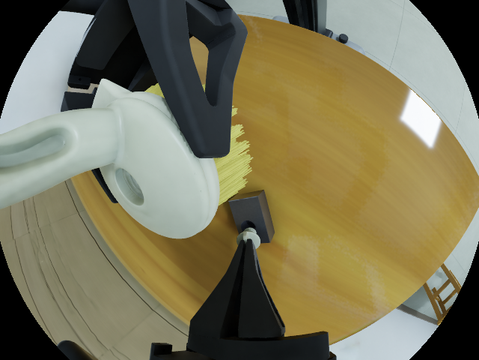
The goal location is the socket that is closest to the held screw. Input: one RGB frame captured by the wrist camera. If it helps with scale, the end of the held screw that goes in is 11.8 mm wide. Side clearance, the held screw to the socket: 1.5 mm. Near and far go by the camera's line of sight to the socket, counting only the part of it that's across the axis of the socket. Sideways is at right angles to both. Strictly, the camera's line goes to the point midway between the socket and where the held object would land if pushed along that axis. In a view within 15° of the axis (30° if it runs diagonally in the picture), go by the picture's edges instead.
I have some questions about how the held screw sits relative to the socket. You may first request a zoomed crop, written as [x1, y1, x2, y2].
[210, 190, 310, 290]
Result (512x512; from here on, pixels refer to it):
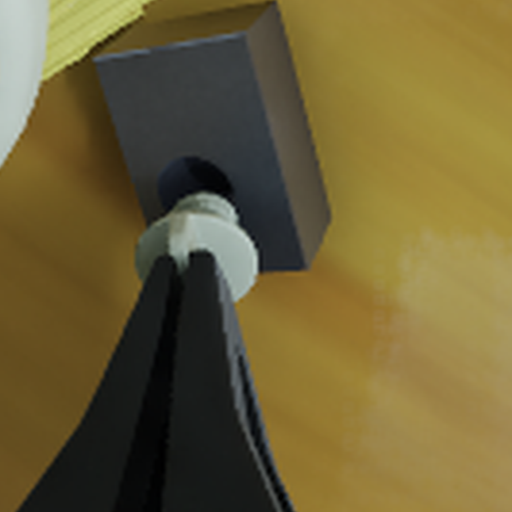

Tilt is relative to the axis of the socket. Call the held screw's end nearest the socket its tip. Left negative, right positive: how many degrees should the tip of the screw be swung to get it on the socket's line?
13°

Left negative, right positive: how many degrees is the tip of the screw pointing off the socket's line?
-13°

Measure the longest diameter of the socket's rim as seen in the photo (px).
82

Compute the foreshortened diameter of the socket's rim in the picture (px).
66

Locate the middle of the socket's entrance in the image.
(195, 193)

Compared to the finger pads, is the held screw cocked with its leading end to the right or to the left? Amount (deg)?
1° left

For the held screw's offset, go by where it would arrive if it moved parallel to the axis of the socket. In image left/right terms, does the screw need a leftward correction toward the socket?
Yes

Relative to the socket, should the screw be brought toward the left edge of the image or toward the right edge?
It should be brought toward the left edge.

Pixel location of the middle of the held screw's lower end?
(205, 215)

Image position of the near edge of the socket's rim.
(215, 165)

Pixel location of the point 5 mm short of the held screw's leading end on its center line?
(202, 230)

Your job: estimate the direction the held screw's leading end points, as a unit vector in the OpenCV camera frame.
[0.14, -0.26, 0.96]

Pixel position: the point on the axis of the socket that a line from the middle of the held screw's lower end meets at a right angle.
(192, 197)

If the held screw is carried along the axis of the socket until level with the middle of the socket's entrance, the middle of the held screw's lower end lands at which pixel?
(208, 211)

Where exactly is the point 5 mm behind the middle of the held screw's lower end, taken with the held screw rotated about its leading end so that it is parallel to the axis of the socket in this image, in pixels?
(195, 229)

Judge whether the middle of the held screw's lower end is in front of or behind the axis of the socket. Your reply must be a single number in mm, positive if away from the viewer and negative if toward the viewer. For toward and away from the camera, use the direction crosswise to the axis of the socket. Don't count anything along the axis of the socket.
1.7

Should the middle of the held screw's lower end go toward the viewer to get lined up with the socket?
Yes
